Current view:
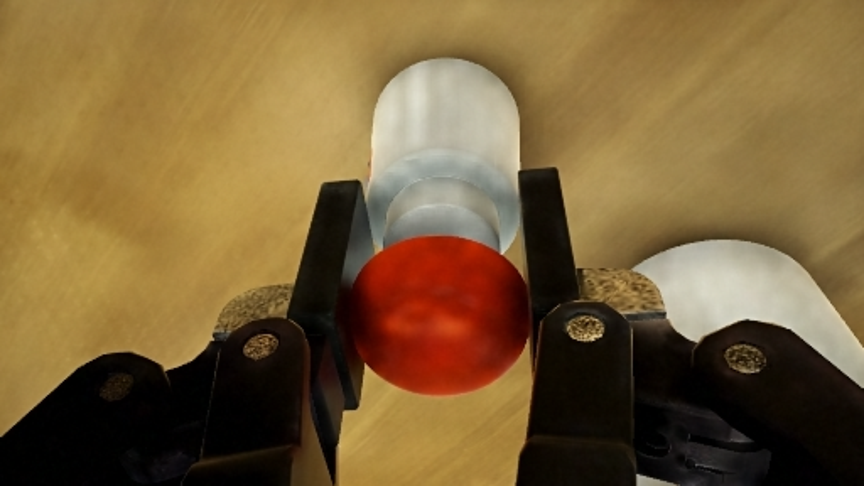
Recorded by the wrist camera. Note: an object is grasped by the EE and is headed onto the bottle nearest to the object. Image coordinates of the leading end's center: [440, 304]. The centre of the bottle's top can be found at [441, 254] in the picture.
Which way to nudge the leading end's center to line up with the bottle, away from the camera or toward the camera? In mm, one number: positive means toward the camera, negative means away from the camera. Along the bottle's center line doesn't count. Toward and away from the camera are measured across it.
-2

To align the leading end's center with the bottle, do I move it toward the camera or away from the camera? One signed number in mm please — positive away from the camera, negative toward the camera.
2

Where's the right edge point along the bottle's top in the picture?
[501, 257]

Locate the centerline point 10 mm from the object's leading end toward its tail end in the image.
[438, 347]

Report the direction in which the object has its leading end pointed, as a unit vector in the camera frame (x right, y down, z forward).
[0.04, -0.62, 0.79]

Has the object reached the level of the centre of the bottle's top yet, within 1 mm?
no

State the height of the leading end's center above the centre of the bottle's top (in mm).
16 mm

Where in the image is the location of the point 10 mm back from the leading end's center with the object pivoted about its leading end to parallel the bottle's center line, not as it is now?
[438, 347]

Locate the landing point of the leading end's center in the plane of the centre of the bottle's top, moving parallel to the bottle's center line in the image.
[442, 244]

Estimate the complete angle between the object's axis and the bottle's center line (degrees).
1°
